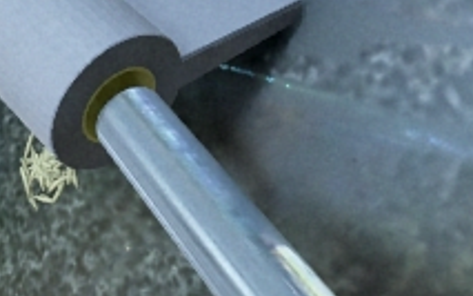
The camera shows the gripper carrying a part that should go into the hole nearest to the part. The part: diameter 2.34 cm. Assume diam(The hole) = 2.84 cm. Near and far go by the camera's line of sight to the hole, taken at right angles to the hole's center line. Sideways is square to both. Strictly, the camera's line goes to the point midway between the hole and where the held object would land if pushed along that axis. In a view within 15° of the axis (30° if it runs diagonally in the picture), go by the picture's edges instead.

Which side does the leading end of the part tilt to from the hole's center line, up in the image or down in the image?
Up

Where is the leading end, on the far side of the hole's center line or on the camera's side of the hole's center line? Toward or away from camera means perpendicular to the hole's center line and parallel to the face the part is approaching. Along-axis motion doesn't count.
Camera's side

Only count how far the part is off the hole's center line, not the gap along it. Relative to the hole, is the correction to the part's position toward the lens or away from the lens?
Away from the lens

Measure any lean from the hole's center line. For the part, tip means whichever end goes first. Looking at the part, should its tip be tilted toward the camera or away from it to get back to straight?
toward

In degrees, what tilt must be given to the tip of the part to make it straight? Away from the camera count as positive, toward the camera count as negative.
-9°

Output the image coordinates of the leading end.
[128, 117]

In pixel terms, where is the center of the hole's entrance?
[119, 105]

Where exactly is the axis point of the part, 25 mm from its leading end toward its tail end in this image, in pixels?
[167, 166]

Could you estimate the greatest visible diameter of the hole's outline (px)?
84

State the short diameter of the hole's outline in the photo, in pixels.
48

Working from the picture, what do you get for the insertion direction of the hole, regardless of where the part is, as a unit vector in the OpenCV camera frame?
[-0.62, -0.62, 0.47]

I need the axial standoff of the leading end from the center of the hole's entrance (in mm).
14.1

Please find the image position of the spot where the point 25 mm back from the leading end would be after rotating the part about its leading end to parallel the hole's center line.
[179, 165]

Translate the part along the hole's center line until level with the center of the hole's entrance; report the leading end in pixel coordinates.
[102, 92]
